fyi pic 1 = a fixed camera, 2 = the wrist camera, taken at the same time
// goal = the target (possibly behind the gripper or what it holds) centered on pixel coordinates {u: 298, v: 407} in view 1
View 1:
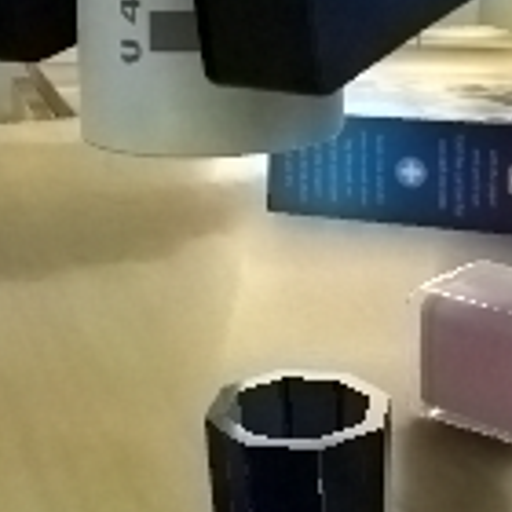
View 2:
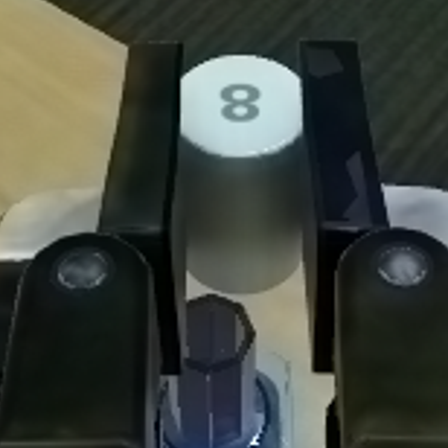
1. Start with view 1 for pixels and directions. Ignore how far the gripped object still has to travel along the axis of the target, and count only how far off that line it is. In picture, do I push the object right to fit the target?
Yes
